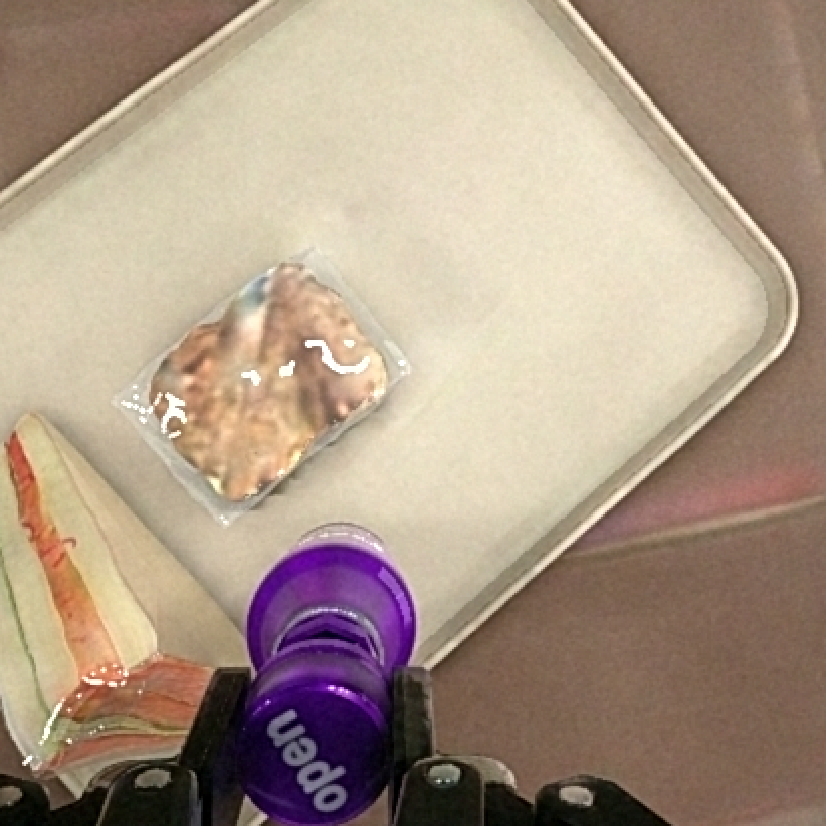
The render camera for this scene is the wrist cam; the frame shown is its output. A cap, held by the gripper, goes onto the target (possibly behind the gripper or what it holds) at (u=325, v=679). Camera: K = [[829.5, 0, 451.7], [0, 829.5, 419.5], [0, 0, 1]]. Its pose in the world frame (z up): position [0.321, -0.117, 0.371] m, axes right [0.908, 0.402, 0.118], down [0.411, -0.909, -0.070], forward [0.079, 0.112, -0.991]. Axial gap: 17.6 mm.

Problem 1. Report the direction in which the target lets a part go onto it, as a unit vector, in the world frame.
[0.00, 0.00, -1.00]

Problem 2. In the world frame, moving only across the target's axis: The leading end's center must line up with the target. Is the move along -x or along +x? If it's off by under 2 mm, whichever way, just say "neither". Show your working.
Move right ≈ 0.0 mm, along [0.91, 0.40, 0.00]
Move down in the image ≈ -1.8 mm, along [0.40, -0.91, 0.00]
x: 0.0 × 0.91 + -1.8 × 0.4 = -0.7 mm
=> neither

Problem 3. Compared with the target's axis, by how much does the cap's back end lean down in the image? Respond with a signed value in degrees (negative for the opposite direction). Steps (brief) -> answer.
Leading end at (322, 710)
10 mm back along its center line: (317, 737)
If it were straight, that would be at (320, 726)
The difference has a component of 11.1 px down in the image
At about 5.65 px/mm, that's 11.1 / 5.65 = 2.0 mm
Its back end leans asin(2.0 / 10) = 12° that way, so its leading end points up in the image
=> 12

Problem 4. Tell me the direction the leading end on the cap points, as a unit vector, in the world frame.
[-0.04, 0.20, -0.98]

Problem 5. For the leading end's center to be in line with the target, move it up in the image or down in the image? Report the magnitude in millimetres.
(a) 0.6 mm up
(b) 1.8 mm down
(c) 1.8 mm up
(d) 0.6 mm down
c

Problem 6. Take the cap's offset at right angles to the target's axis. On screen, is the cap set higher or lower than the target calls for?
lower

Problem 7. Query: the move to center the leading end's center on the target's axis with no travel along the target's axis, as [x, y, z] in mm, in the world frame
[-0.8, 1.6, 0.0]

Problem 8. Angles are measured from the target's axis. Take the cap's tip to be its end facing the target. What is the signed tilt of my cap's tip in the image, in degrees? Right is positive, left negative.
3°

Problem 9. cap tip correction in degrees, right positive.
-3
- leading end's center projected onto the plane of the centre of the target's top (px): (325, 688)
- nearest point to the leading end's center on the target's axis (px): (322, 701)
